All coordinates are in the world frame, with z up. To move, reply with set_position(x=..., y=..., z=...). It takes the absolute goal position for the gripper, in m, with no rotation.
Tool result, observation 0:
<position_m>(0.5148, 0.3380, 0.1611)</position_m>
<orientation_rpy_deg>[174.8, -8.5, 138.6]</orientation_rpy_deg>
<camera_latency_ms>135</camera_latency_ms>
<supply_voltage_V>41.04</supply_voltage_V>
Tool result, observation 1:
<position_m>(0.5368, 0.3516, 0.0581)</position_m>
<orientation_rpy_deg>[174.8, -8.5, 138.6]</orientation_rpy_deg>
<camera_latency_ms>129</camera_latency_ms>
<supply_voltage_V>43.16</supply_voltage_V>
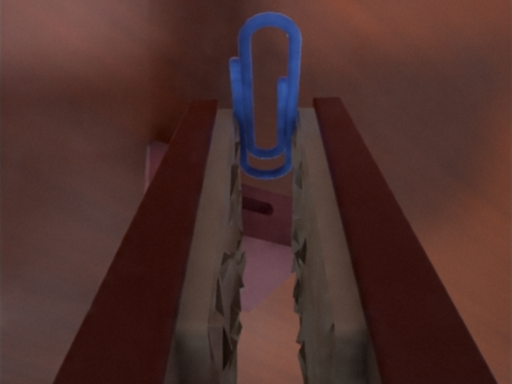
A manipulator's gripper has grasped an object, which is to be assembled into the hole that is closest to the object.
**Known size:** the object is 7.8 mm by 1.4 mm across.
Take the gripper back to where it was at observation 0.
set_position(x=0.5148, y=0.3380, z=0.1611)
